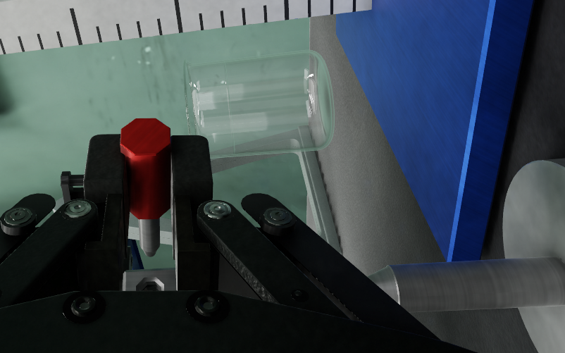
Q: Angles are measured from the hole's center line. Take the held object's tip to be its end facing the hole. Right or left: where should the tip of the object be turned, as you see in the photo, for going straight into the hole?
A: right

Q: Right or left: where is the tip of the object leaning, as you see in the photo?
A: left

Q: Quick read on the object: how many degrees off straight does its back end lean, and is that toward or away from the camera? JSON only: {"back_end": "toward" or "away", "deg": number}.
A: {"back_end": "away", "deg": 5}

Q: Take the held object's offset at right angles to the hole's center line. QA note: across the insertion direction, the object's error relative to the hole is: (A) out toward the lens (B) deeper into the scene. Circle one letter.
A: B

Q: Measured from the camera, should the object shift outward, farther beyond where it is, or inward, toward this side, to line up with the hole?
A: Inward

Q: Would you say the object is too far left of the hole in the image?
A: No

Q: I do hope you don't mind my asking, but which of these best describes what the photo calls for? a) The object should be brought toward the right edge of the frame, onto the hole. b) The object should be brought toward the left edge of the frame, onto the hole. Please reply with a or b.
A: b
